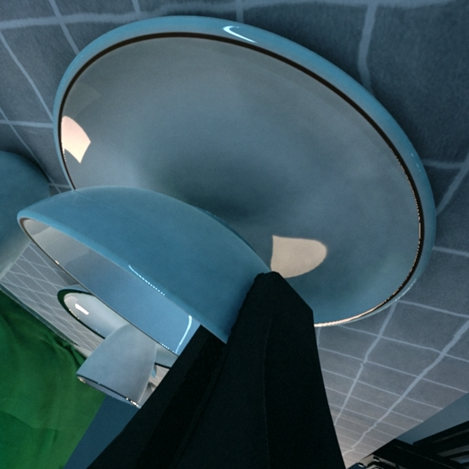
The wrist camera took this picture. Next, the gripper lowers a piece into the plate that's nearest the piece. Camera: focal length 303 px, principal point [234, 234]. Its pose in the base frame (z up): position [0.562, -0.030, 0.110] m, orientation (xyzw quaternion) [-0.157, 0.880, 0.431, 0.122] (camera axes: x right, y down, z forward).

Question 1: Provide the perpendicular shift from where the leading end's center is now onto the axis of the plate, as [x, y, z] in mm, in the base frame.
[-0.2, 0.2, 0.0]
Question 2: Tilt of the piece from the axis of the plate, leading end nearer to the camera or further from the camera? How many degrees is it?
nearer, 9.2 deg
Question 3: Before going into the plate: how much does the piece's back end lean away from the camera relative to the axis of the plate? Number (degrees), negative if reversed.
9.2
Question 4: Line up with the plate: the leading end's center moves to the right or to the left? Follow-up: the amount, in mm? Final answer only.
right, 0.2 mm
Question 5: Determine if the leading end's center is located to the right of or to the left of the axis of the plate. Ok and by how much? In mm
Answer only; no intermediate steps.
left, 0.2 mm
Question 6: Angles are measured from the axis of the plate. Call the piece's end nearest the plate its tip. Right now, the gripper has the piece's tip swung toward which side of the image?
Right
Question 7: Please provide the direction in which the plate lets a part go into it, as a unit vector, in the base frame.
[0.00, 0.00, -1.00]
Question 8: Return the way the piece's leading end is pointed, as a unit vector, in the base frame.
[-0.16, -0.14, -0.98]
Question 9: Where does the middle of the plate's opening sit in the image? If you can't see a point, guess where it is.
[219, 232]
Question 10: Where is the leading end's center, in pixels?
[211, 245]
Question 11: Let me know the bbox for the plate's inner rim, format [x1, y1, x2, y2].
[63, 42, 416, 322]
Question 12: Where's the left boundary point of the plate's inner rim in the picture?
[64, 150]
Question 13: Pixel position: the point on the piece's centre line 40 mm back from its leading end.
[159, 316]
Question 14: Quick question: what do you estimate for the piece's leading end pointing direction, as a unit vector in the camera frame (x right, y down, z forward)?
[0.51, -0.72, 0.47]
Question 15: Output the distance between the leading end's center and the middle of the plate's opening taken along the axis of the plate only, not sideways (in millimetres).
9.2 mm
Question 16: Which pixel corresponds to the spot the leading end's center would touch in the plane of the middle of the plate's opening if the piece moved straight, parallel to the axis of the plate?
[218, 232]
